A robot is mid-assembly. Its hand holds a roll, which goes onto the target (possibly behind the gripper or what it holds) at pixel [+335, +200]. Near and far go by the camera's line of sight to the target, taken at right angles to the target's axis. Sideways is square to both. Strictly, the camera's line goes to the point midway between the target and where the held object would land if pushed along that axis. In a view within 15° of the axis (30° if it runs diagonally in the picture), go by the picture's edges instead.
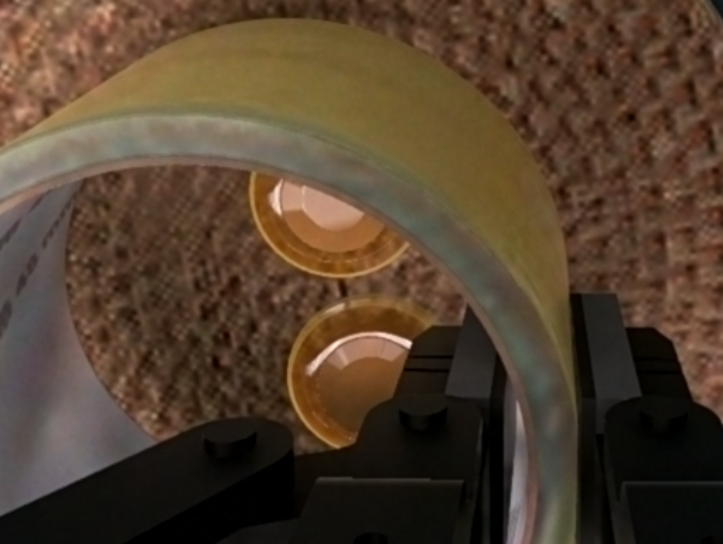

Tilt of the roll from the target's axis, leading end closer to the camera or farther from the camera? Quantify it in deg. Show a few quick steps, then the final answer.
If it were straight, the roll would be seen about 27° from end-on
It's seen about 28° from end-on
Its rear end leans 28 - 27 = 1° farther from the camera, so its leading end points closer to the camera
So: Closer, 1°

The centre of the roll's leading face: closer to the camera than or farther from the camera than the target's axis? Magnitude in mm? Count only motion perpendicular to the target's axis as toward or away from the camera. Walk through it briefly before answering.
Leading end at (298, 282), target at (335, 200)
Gap along the axis ≈ 4.6 mm
Pushed straight on, it lands at (303, 270)
Its miss has a component of 76.6 px farther from the camera
Scale that way ≈ 5.6 px/mm
Offset = 76.6 / 5.6 = 13.7 mm
So: Farther, 13.7 mm

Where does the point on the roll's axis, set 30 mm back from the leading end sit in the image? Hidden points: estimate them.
(251, 377)

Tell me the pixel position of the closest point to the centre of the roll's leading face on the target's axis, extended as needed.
(330, 210)

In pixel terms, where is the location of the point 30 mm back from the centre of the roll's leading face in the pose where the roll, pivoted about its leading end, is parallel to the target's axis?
(255, 374)
